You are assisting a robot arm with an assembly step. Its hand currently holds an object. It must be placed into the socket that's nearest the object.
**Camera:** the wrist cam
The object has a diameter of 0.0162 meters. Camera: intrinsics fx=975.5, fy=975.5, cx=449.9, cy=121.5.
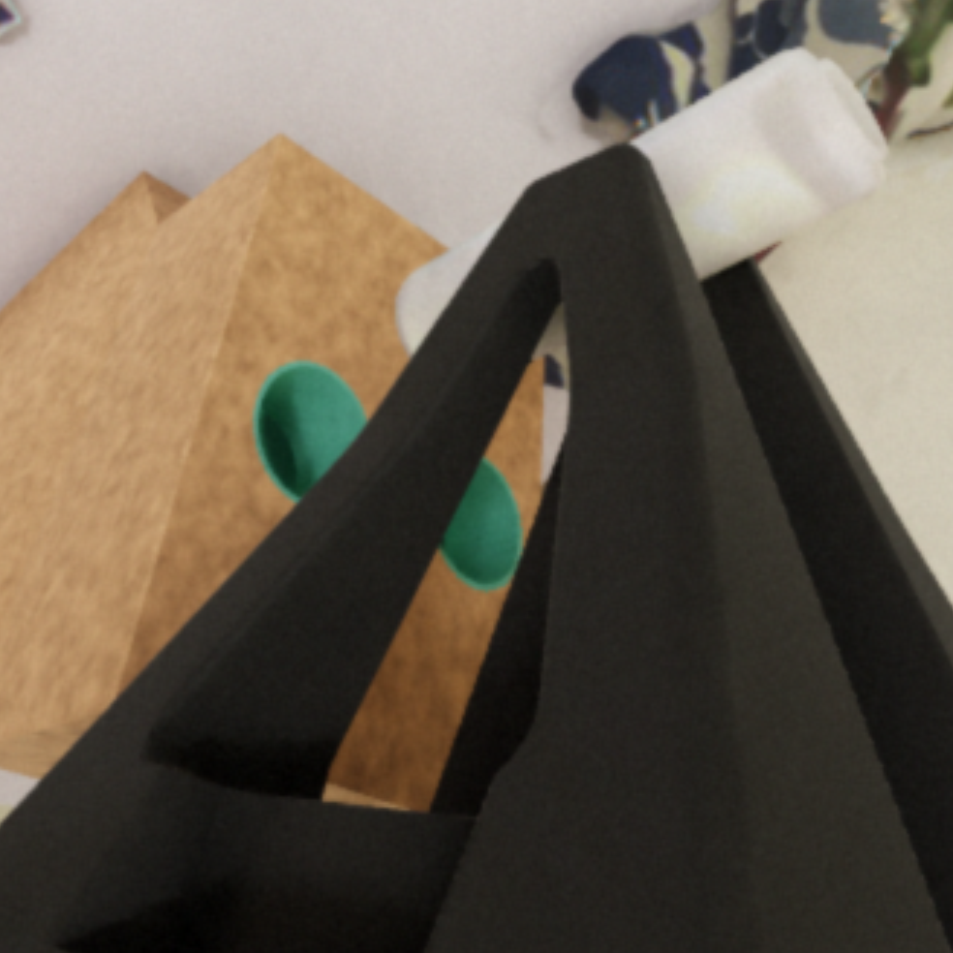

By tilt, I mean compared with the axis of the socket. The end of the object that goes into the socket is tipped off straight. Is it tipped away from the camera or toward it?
toward
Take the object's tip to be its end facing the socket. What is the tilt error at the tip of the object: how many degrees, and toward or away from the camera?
2° toward the camera
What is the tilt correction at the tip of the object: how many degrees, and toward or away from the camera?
2° away from the camera
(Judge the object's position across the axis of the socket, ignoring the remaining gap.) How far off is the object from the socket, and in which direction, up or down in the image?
4.5 mm up
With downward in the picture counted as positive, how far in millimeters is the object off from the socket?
-4.5 mm
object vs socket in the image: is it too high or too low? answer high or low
high
